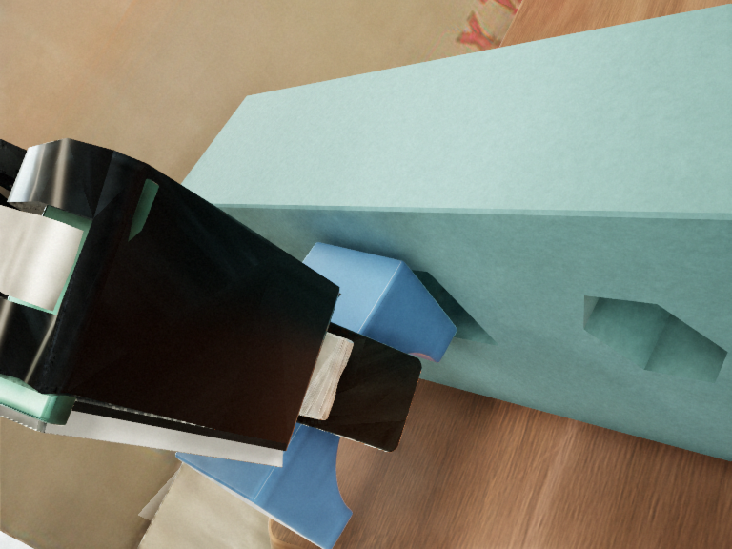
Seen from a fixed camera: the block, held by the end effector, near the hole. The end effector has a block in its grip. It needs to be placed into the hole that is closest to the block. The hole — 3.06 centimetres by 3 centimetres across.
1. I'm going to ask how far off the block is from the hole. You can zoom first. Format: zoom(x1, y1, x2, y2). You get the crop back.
zoom(210, 109, 650, 549)
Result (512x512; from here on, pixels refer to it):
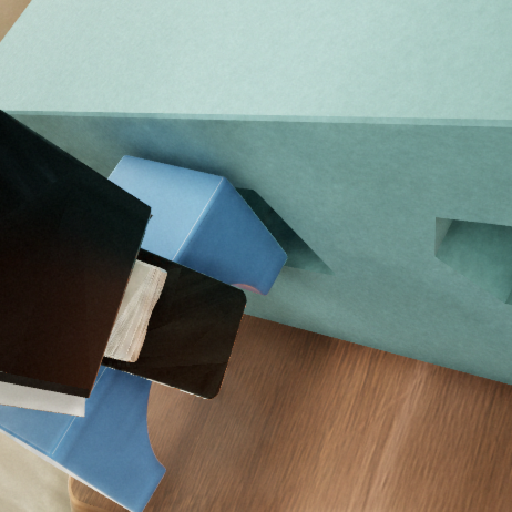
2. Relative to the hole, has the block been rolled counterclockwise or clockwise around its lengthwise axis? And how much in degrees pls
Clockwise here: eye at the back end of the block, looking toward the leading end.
Clockwise, 10°
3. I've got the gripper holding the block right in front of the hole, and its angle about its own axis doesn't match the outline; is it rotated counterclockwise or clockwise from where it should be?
It's rotated 10° clockwise from where it should be.
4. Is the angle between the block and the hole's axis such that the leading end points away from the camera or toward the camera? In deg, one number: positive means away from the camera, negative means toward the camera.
0
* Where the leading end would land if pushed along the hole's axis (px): [210, 199]
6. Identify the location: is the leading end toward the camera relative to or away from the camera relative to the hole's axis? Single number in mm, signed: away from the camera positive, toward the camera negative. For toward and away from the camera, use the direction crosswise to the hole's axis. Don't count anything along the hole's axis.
-3
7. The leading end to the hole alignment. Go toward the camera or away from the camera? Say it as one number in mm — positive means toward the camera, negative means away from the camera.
-3
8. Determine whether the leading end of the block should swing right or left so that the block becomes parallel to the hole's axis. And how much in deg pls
0°
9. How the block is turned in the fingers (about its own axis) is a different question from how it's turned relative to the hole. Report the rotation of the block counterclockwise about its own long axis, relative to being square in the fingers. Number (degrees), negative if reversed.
-11
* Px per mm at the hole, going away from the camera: 1.5
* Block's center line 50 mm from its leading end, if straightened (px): [78, 413]
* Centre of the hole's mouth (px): [247, 226]
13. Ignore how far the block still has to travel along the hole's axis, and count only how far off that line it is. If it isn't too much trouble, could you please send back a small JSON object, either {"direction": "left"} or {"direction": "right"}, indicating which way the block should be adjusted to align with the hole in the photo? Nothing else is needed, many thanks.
{"direction": "right"}
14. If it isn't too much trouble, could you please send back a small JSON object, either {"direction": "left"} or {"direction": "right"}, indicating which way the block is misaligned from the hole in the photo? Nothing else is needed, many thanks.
{"direction": "left"}
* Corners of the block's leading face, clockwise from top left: [123, 152], [227, 175], [290, 256], [190, 228]
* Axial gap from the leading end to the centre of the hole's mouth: 1 mm
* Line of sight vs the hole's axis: 71°
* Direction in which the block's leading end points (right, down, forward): [0.50, -0.80, 0.32]
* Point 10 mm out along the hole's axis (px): [224, 265]
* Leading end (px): [207, 204]
